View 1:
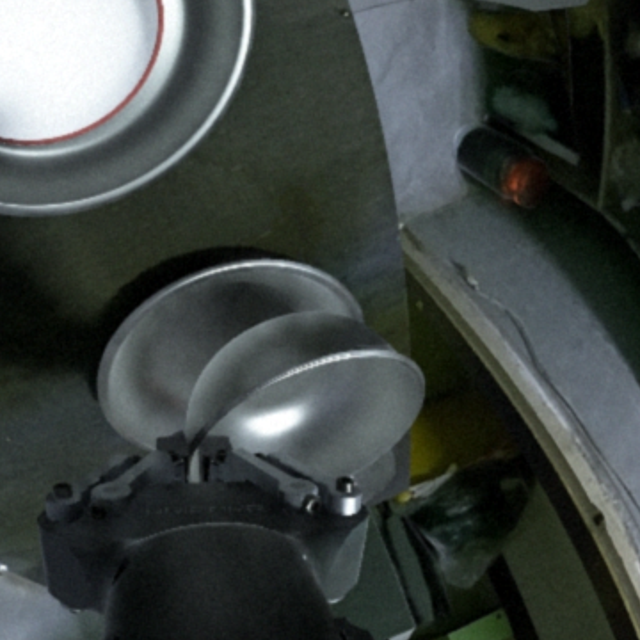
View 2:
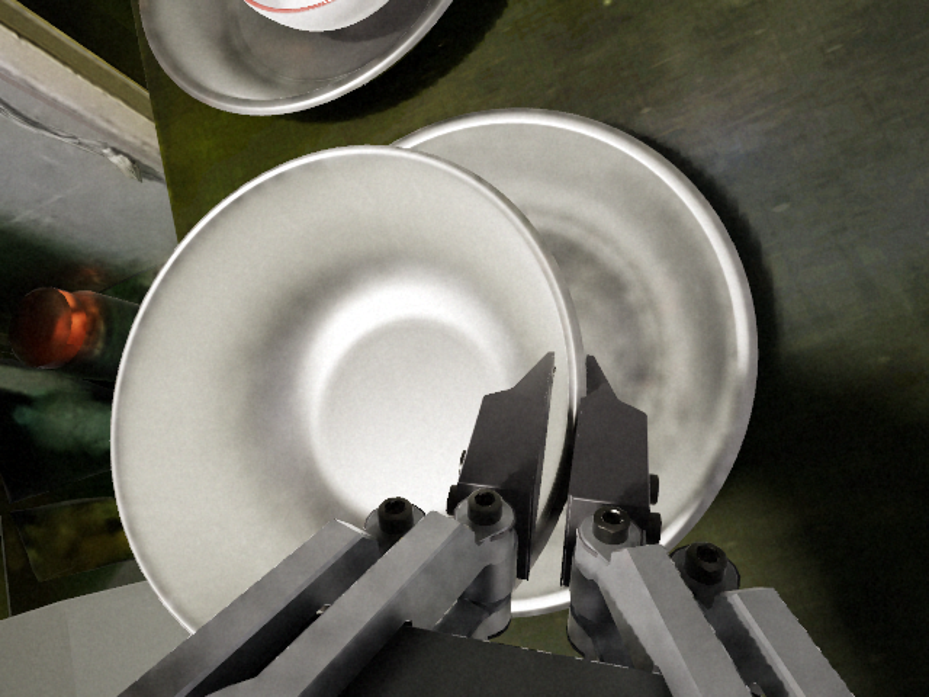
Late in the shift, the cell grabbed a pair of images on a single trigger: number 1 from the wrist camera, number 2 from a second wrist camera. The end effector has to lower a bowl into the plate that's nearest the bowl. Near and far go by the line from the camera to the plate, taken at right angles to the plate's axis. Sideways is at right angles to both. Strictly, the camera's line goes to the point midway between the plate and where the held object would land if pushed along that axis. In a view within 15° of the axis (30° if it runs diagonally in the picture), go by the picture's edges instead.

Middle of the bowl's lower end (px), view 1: [277, 367]
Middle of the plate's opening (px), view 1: [239, 382]
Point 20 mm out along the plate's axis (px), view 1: [248, 407]
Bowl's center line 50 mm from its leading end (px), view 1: [310, 443]
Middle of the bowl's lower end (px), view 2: [407, 415]
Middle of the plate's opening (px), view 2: [477, 347]
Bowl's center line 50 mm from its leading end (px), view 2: [316, 392]
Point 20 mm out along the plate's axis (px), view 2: [457, 336]
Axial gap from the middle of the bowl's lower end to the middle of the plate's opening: 14.8 mm
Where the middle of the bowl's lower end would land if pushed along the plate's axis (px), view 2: [425, 418]
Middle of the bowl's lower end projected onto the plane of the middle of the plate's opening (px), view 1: [269, 349]
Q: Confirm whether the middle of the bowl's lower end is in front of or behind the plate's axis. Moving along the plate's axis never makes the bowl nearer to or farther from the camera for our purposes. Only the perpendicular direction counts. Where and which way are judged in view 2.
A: Behind
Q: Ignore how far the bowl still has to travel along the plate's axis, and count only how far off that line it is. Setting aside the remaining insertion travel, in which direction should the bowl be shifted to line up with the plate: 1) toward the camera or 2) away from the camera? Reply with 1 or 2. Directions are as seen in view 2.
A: 1
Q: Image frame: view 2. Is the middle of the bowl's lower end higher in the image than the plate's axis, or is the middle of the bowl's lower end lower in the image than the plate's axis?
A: Lower
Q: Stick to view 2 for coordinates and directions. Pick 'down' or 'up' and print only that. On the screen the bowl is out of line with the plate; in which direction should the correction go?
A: up
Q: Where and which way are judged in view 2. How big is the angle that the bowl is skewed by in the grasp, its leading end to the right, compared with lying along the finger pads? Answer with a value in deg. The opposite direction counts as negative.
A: 10
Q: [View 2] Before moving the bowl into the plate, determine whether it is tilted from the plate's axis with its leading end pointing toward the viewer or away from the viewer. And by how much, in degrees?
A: Toward, 3°
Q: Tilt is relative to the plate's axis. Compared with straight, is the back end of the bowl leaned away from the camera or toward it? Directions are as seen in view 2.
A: Away from the camera
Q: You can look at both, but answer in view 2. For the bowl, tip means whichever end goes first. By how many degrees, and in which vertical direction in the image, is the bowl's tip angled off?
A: 2° down
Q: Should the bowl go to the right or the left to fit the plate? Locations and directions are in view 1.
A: It should go to the left.
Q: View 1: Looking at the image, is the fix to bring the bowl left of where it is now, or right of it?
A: The fix is to bring it left.
